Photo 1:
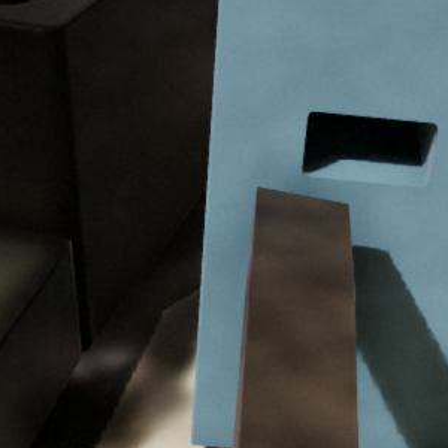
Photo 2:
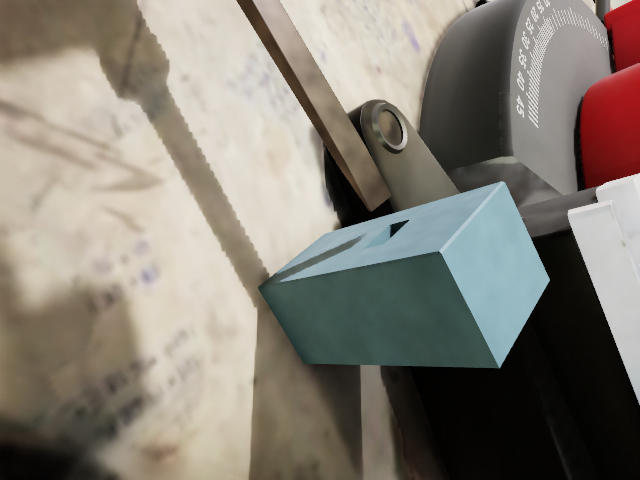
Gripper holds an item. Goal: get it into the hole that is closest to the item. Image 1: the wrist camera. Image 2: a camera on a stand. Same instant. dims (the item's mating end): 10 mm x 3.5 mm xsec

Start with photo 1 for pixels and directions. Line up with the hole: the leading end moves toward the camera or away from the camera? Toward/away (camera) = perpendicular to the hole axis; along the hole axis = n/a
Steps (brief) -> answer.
Photo 1: leading end at (302, 197), hole at (369, 150)
Photo 2: leading end at (381, 203), hole at (387, 233)
Let g be the gap along the axis, d the offset away from photo 1's camera, and s the offset to the right in photo 1
s ≈ -7.5 mm
In photo 1 it looks 4.3 mm out along the axis: 0.42 g + 0.91 d + 0.06 s = 4.3
In photo 2 it looks 8.6 mm out along the axis: 0.97 g + 0.14 d - 0.21 s = 8.6
Solving: g = 7.0 mm, d = 2.0 mm
Final answer: Toward
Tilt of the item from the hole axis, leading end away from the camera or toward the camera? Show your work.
Leading end at (302, 197)
30 mm back along its center line: (297, 382)
If it were straight, that would be at (299, 360)
The difference has a component of 22.9 px away from the camera
At about 9.65 px/mm, that's 22.9 / 9.65 = 2.4 mm
Its tail end leans asin(2.4 / 30) = 5° that way, so its leading end points toward the camera
Final answer: Toward
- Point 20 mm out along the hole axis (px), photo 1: (378, 237)
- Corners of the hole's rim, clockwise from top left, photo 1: (308, 110), (438, 123), (427, 187), (301, 176)
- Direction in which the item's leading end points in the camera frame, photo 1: [0.00, -0.57, 0.82]
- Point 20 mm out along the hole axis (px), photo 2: (353, 171)
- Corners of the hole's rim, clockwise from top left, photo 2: (363, 249), (389, 224), (410, 219), (384, 244)
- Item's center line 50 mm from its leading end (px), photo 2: (288, 51)
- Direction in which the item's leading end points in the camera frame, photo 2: [0.53, 0.84, 0.14]
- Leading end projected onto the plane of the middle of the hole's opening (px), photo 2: (391, 224)
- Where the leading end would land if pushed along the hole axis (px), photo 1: (303, 169)
